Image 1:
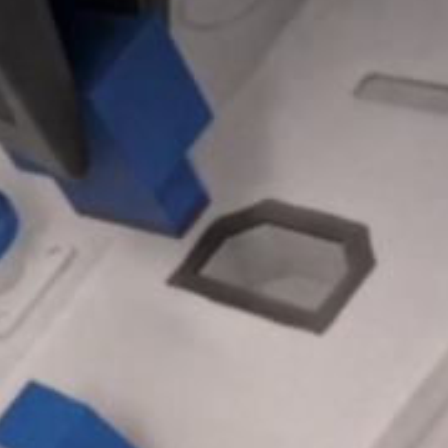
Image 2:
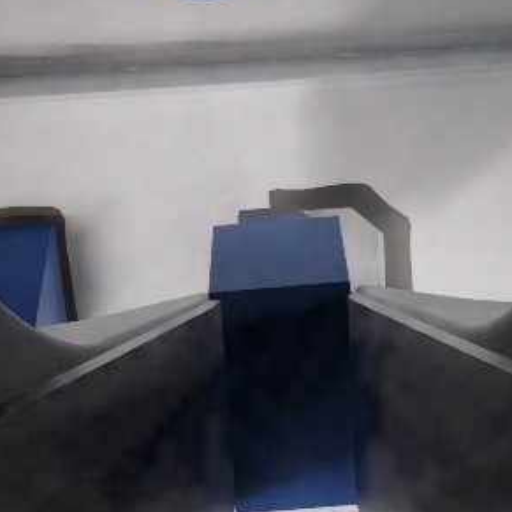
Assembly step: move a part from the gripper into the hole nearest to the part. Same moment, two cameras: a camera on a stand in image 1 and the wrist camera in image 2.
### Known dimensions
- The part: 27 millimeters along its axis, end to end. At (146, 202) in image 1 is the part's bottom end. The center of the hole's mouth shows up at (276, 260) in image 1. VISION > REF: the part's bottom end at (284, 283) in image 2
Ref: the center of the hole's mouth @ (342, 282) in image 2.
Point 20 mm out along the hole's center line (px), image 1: (220, 154)
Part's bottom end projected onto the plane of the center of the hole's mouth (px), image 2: (282, 224)
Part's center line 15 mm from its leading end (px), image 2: (287, 344)
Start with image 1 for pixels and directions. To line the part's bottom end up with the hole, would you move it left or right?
Right
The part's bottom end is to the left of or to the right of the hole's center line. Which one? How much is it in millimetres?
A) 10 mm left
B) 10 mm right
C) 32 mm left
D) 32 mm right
A
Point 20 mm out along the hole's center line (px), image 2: (352, 362)
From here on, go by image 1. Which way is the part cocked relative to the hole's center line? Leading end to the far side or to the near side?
Near side
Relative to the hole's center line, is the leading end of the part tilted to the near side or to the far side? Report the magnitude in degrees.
2° to the near side
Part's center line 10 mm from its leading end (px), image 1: (112, 146)
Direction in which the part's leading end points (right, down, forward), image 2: [-0.01, -0.38, 0.93]
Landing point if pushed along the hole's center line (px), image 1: (195, 284)
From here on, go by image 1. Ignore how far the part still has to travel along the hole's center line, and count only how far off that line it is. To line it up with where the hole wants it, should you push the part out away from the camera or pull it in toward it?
Pull in
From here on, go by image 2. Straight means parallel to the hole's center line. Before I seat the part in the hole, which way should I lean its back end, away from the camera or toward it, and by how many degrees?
Away from the camera, by 2 degrees.
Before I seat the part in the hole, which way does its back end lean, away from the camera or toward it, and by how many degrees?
Toward the camera, by 2 degrees.
